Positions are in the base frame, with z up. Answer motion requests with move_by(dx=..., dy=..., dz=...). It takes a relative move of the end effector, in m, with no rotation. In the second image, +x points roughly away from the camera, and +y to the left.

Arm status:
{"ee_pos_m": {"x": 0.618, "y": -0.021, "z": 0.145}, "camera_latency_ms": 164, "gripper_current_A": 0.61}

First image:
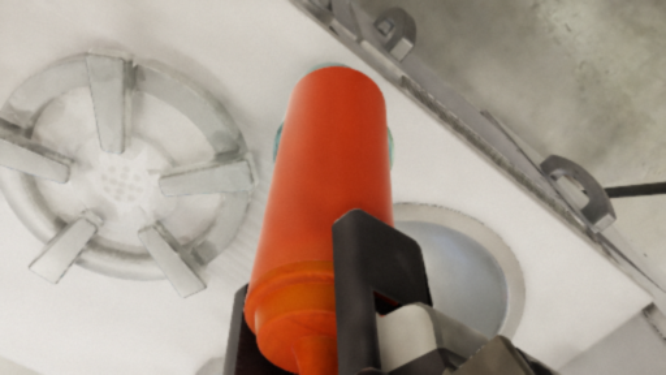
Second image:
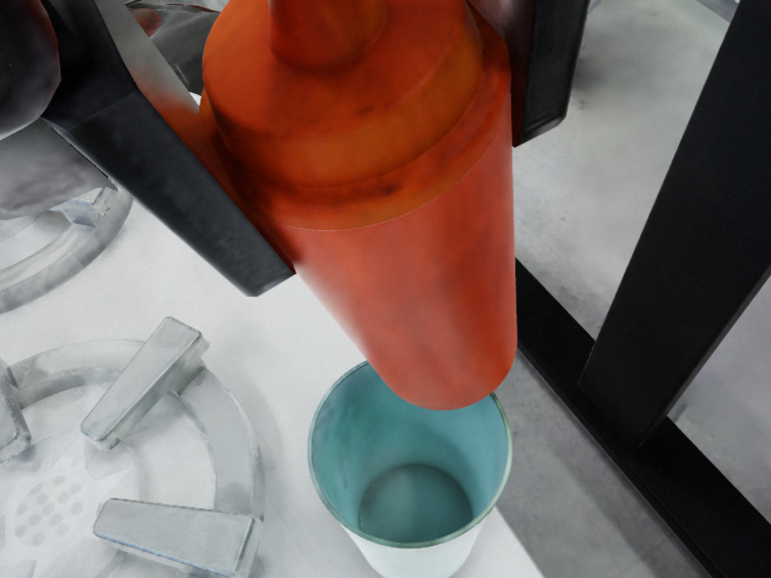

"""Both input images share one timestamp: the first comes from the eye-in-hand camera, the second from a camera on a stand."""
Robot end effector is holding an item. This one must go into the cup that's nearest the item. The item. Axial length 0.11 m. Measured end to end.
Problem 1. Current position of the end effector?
{"x": 0.618, "y": -0.021, "z": 0.145}
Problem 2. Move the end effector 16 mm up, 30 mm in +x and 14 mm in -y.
move_by(dx=0.030, dy=-0.014, dz=0.016)
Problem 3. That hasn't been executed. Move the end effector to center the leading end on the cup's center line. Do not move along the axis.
move_by(dx=-0.019, dy=0.012, dz=0.000)
